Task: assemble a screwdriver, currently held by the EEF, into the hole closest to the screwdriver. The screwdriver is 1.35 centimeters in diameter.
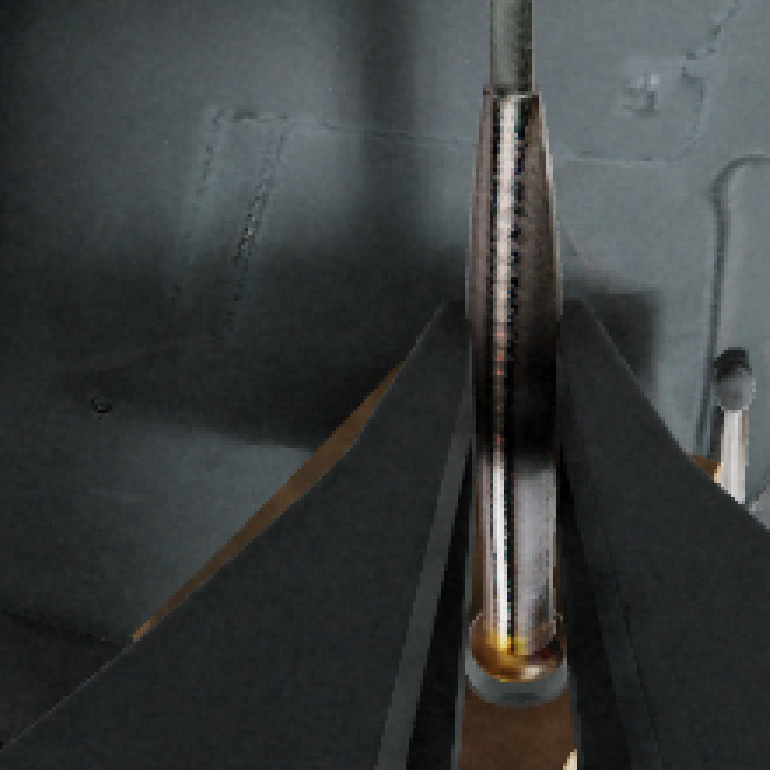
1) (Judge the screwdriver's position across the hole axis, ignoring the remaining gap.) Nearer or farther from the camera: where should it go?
nearer

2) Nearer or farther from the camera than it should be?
farther

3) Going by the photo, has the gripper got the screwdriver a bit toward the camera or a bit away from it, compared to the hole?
A bit away from the camera, 2 mm.
